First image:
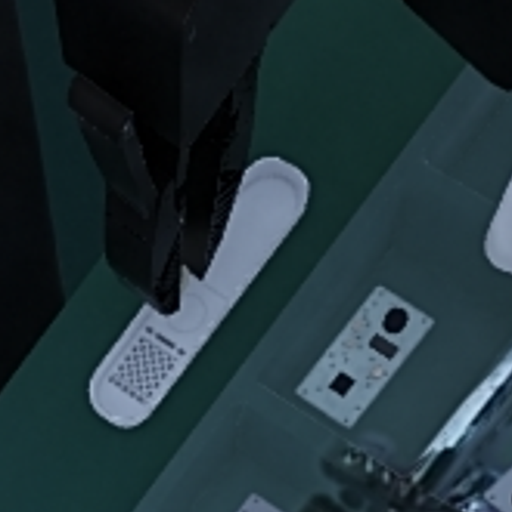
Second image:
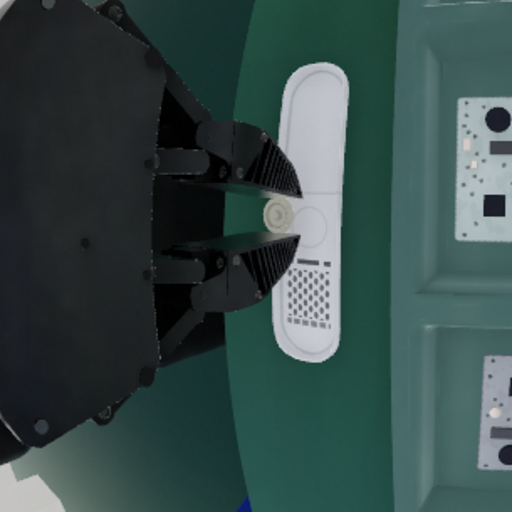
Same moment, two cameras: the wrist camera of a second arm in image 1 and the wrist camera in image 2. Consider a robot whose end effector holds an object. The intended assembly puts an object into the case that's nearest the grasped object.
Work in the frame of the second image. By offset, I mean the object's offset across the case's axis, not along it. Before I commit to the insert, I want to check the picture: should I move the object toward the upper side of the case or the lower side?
Move it toward the upper side in the picture.
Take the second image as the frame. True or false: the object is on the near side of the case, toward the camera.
False
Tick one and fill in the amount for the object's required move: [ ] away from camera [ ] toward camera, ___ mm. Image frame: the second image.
Toward camera, 14.2 mm
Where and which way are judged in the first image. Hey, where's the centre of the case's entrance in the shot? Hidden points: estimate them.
(196, 291)
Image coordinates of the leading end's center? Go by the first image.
(171, 280)
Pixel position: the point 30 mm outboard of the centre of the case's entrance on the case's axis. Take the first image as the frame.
(200, 235)
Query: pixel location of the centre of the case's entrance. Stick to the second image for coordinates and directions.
(304, 210)
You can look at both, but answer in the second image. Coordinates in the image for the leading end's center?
(279, 215)
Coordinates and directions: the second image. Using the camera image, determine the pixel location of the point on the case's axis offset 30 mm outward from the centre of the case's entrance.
(269, 207)
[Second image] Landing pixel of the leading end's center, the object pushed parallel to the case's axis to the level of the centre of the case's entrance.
(279, 215)
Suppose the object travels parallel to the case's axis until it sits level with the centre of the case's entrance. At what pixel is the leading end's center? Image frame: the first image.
(171, 281)
